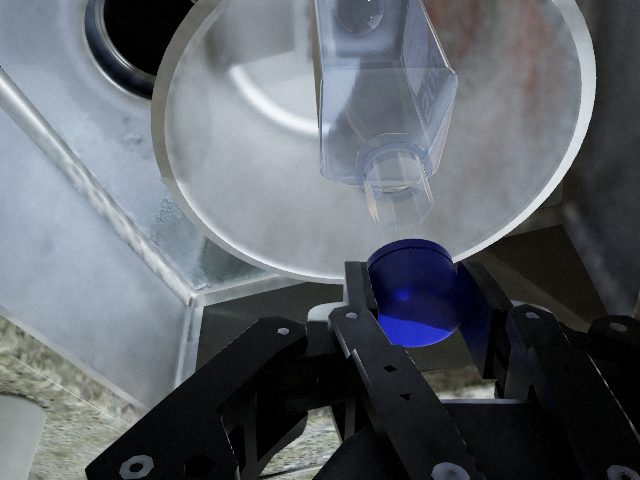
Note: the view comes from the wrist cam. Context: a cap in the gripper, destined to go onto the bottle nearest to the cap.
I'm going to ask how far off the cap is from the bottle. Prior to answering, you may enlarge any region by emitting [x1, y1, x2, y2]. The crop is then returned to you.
[280, 150, 550, 420]
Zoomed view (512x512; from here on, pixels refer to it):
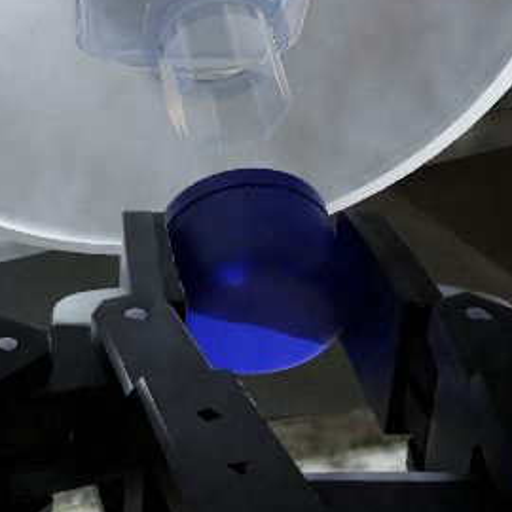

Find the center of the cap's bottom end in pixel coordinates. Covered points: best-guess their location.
x=242, y=232

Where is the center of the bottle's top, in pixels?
x=230, y=109

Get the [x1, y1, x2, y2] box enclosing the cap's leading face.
[156, 168, 328, 289]

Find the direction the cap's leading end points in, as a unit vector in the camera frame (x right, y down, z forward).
[-0.01, -0.66, 0.76]

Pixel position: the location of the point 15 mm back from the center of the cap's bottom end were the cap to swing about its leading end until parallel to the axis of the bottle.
x=256, y=300

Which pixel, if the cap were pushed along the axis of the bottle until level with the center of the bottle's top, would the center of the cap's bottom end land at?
x=216, y=110

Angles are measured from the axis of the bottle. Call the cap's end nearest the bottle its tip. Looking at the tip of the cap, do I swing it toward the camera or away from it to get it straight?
Toward

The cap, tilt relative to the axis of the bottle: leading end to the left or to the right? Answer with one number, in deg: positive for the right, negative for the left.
0.2

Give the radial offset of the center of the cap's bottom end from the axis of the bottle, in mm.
3 mm
